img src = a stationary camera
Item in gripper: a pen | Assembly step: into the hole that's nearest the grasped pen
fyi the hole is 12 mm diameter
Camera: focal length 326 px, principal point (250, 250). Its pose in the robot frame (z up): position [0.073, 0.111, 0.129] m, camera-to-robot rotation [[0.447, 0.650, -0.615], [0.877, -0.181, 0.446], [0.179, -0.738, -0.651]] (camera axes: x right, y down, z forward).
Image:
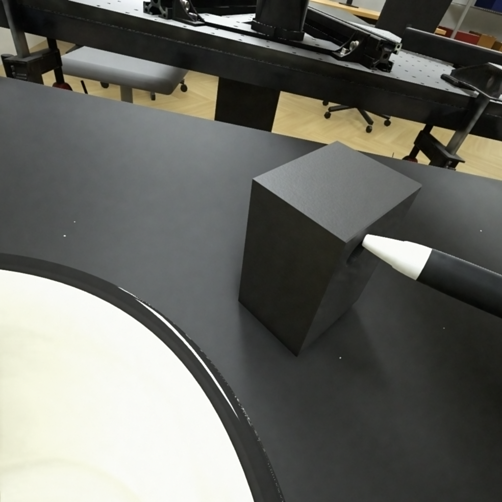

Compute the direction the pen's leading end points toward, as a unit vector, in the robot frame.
[-0.87, -0.48, -0.09]

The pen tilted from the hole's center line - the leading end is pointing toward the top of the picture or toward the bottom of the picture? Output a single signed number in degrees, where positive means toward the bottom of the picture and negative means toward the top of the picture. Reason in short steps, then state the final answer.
Leading end at (364, 239)
30 mm back along its center line: (466, 282)
If it were straight, that would be at (455, 300)
The difference has a component of 21.4 px toward the top of the picture
At about 3.71 px/mm, that's 21.4 / 3.71 = 5.8 mm
Its tail end leans asin(5.8 / 30) = 11° that way, so its leading end points toward the bottom of the picture
Answer: 11

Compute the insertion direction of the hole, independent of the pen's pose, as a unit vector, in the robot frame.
[-0.96, -0.29, 0.00]

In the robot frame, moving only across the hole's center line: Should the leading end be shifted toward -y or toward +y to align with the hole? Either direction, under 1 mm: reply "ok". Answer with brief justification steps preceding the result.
Move toward the bottom of the picture ≈ 4.8 mm, along [0.16, -0.54, -0.83]
Move away from the viewer ≈ 8.2 mm, along [-0.24, 0.79, -0.56]
y: 4.8 × -0.54 + 8.2 × 0.79 = 3.9 mm
Answer: +y

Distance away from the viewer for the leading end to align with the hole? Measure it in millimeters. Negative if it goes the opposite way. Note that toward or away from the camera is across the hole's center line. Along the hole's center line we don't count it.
8.2

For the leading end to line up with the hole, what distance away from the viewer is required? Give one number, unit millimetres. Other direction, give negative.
8.2

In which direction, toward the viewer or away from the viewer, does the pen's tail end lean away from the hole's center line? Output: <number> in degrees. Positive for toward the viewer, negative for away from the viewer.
-7

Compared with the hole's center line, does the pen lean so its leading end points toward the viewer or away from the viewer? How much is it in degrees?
toward, 7°

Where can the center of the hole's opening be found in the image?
(356, 252)

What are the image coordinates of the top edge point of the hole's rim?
(367, 238)

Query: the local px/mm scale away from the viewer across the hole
0.7

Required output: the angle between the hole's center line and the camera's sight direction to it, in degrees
77°

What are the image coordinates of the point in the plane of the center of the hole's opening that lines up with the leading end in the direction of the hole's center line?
(360, 237)
